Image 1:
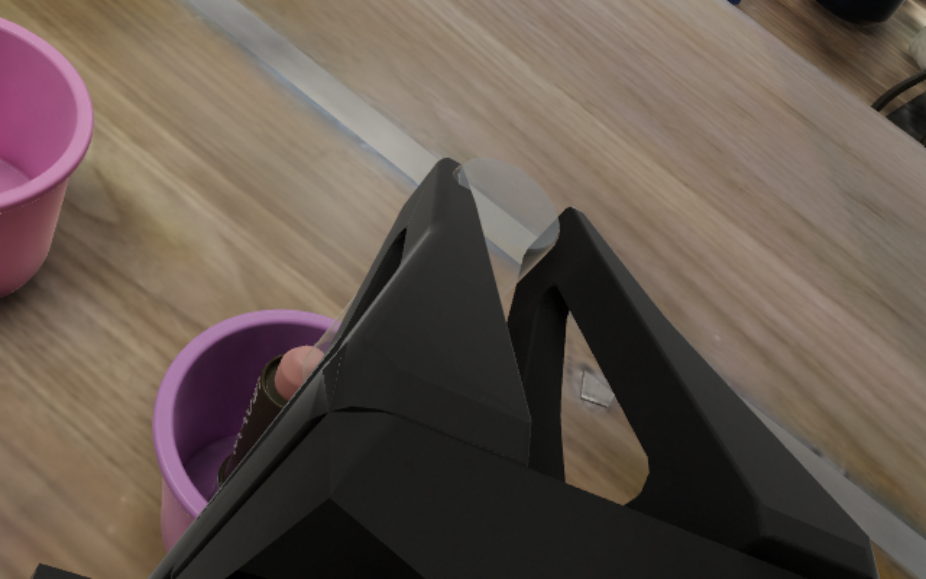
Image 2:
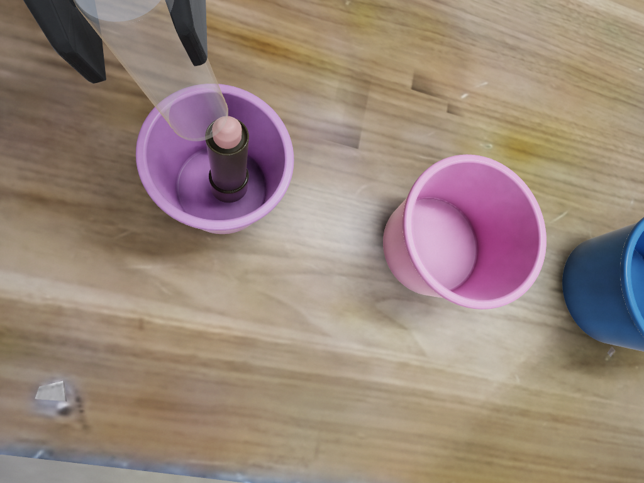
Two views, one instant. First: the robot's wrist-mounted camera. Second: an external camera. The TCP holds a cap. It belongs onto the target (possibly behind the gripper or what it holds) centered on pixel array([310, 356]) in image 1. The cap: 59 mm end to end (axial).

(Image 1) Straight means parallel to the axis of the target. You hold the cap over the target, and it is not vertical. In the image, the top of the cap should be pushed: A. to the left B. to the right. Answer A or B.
A
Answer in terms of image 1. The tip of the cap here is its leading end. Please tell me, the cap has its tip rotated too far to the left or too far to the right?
Too far to the left.
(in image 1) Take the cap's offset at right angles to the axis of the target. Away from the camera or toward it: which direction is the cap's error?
Toward the camera.
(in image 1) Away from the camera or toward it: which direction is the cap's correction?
Away from the camera.
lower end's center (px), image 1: [349, 382]
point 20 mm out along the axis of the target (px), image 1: [337, 297]
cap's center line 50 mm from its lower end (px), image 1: [483, 237]
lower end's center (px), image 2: [198, 114]
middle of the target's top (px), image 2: [226, 123]
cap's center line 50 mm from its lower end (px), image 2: [136, 14]
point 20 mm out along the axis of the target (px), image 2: [224, 93]
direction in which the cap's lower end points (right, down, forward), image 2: [-0.04, 0.12, 0.99]
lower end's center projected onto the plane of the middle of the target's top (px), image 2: [199, 116]
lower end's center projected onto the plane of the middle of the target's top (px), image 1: [347, 386]
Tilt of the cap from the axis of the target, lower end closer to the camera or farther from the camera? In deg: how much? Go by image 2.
farther, 1°
